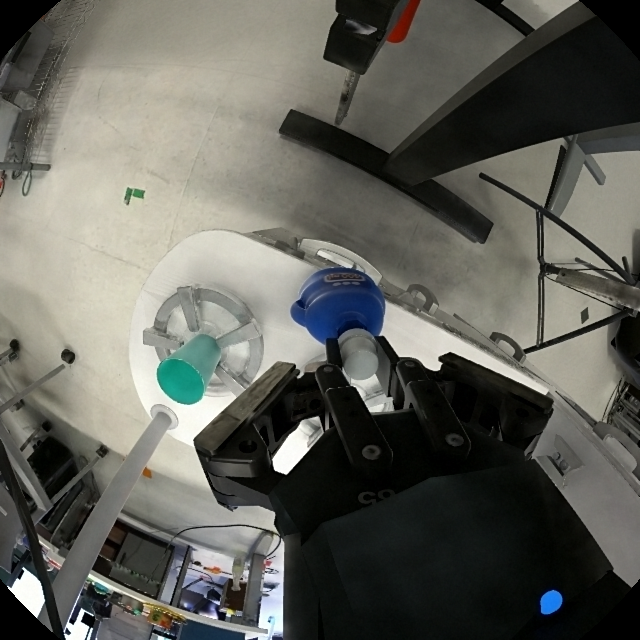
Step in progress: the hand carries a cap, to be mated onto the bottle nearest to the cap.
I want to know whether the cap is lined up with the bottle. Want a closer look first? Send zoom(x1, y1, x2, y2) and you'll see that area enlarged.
zoom(310, 290, 410, 390)
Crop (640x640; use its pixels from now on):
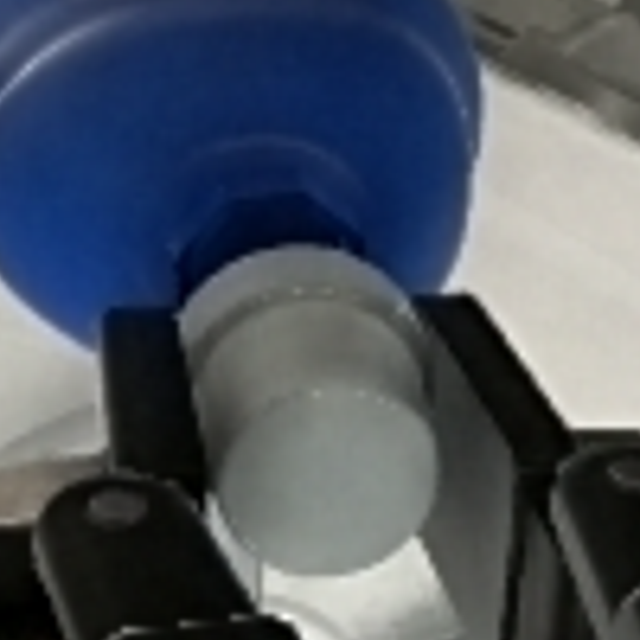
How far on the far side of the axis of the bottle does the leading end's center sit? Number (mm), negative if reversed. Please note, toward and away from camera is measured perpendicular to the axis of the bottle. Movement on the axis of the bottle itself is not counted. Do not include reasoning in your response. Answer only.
6
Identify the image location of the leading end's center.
(293, 365)
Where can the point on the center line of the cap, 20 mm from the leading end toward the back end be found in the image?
(322, 465)
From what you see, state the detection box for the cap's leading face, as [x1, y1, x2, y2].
[163, 243, 421, 480]
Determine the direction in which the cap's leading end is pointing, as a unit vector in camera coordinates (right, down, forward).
[-0.01, -0.34, 0.94]
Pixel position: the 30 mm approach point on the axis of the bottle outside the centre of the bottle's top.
(314, 425)
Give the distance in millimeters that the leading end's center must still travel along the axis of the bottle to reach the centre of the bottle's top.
6 mm
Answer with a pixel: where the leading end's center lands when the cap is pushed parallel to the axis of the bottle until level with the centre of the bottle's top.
(285, 338)
